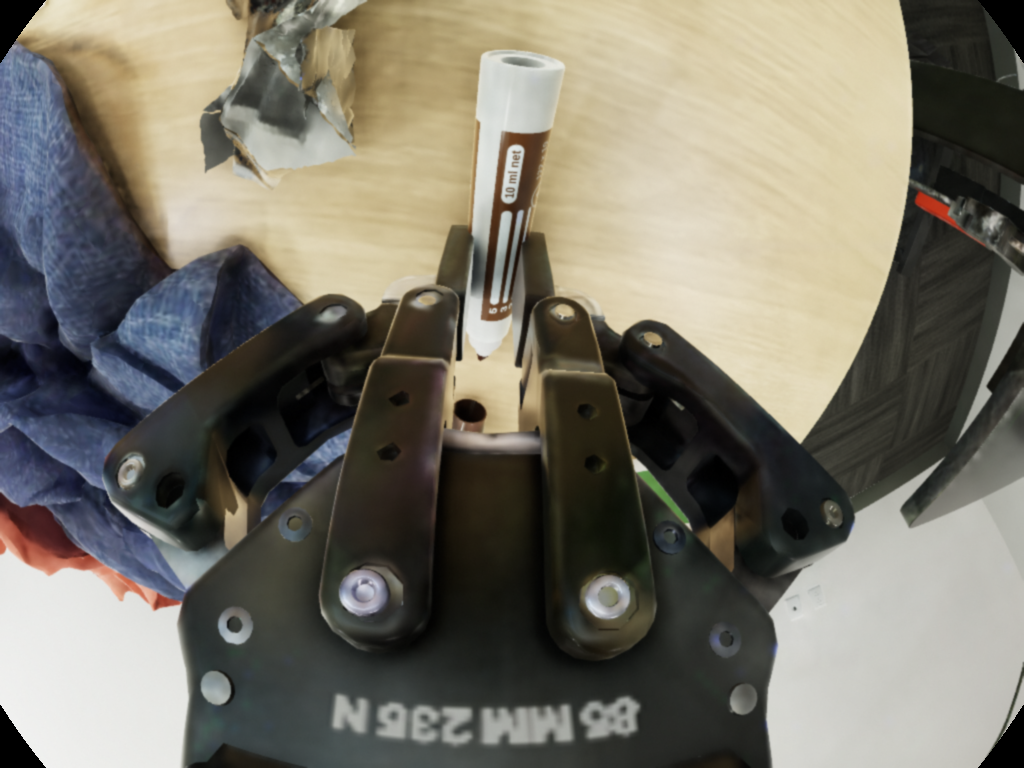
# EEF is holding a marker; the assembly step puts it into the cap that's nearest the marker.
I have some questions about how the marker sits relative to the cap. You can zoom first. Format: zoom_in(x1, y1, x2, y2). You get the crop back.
zoom_in(380, 290, 590, 500)
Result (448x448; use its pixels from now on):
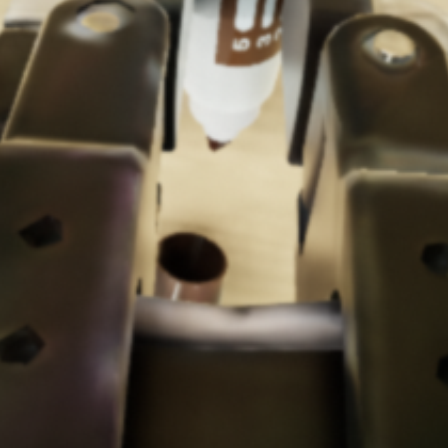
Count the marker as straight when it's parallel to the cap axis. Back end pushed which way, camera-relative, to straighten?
Away from the camera.
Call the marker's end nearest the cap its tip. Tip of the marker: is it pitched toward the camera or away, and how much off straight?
Away, 18°
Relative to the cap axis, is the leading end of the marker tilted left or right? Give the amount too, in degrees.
right, 5 degrees
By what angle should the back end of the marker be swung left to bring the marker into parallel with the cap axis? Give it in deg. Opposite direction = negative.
-5
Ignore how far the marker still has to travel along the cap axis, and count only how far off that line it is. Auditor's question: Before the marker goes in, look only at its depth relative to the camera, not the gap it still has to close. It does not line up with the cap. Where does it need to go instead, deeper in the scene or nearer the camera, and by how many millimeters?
Nearer the camera, 3.0 mm
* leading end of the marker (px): [221, 146]
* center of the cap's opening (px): [190, 257]
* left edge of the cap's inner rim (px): [157, 248]
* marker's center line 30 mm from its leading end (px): [234, 37]
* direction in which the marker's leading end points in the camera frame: [-0.12, 0.53, 0.84]
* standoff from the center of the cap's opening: 26.4 mm
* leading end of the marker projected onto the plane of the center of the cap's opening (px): [194, 248]
